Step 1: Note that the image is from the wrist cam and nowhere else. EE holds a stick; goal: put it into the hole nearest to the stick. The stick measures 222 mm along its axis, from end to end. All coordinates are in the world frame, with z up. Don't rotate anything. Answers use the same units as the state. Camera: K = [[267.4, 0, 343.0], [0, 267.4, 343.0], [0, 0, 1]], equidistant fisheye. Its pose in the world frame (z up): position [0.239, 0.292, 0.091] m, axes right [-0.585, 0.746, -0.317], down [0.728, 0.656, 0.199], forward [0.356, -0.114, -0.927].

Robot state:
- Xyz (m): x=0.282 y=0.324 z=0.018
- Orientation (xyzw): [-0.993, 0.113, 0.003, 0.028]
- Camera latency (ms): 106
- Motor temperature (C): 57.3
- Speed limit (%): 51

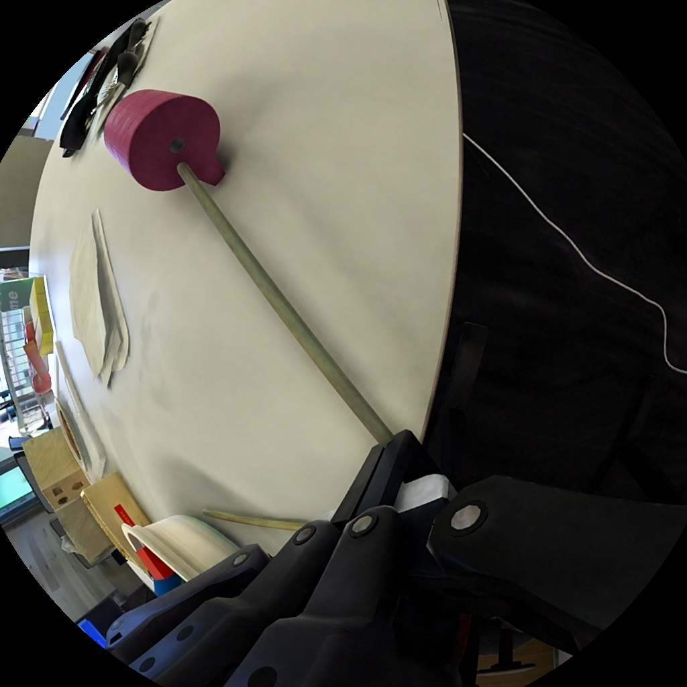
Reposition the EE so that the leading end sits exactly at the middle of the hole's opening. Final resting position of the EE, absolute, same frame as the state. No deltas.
x=0.275 y=0.322 z=0.023

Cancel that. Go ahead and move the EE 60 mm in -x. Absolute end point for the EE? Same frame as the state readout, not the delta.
x=0.222 y=0.324 z=0.018

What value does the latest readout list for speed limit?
51%
